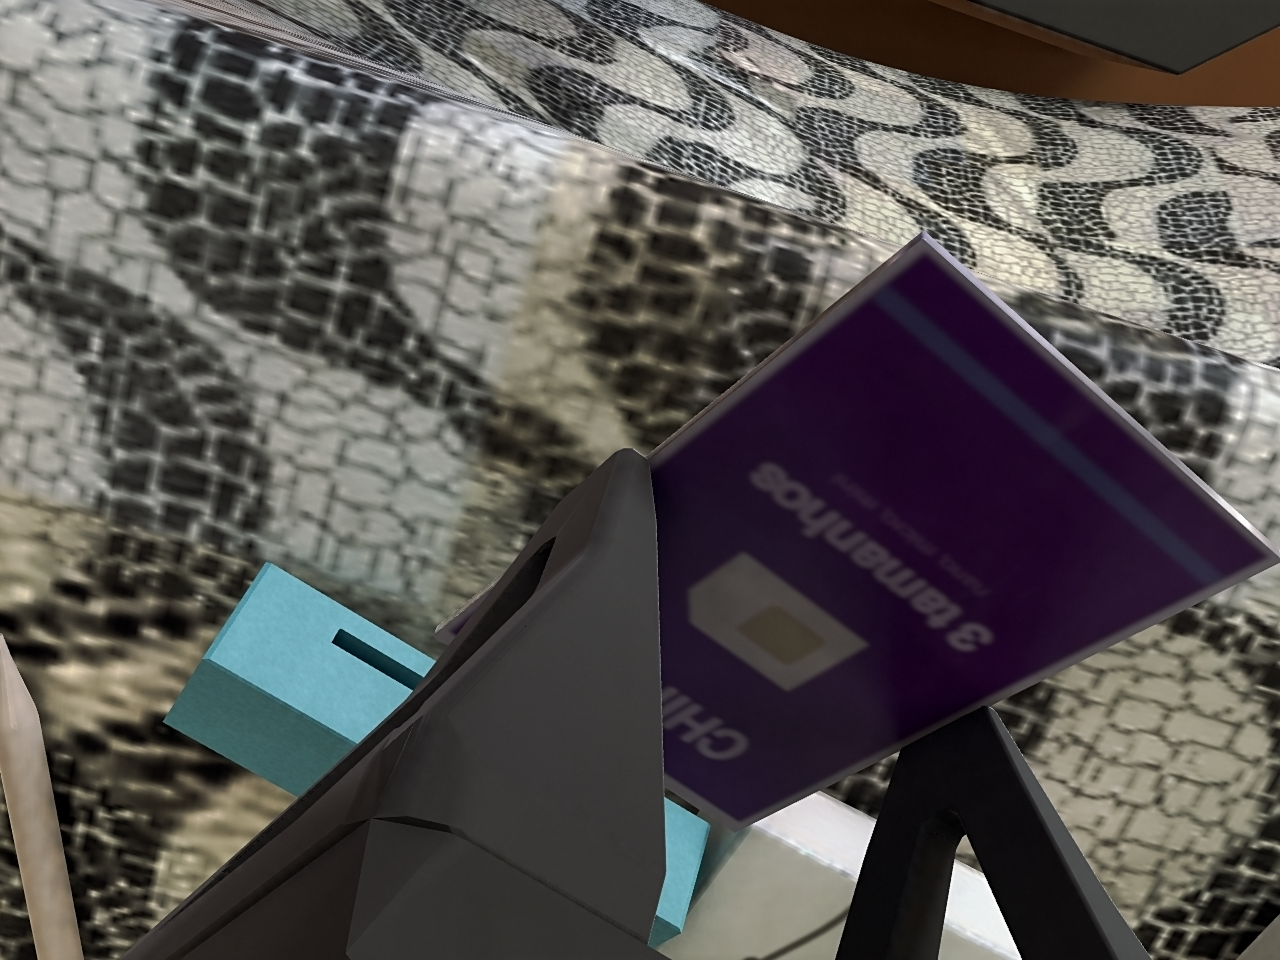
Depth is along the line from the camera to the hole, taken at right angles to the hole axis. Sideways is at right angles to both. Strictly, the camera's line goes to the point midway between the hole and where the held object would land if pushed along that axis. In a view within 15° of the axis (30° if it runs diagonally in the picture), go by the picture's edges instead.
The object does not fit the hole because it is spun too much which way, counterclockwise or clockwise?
counterclockwise

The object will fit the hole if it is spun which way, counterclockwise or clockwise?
clockwise

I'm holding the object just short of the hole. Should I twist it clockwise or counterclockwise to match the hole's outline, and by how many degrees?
Clockwise, 3 degrees.

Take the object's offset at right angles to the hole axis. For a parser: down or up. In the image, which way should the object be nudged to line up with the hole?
up

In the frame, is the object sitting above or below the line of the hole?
Below

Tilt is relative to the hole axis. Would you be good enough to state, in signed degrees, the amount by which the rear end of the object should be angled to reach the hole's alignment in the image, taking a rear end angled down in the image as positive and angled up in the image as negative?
-5°

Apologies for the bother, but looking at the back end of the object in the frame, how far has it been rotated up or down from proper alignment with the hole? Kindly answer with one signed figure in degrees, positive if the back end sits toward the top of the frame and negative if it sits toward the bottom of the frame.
-5°

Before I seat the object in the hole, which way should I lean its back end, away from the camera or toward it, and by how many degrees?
Toward the camera, by 7 degrees.

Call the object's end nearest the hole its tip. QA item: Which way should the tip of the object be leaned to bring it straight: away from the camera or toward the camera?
The tip should be leaned 7° away from the camera.

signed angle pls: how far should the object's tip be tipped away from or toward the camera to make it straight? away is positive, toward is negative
+7°
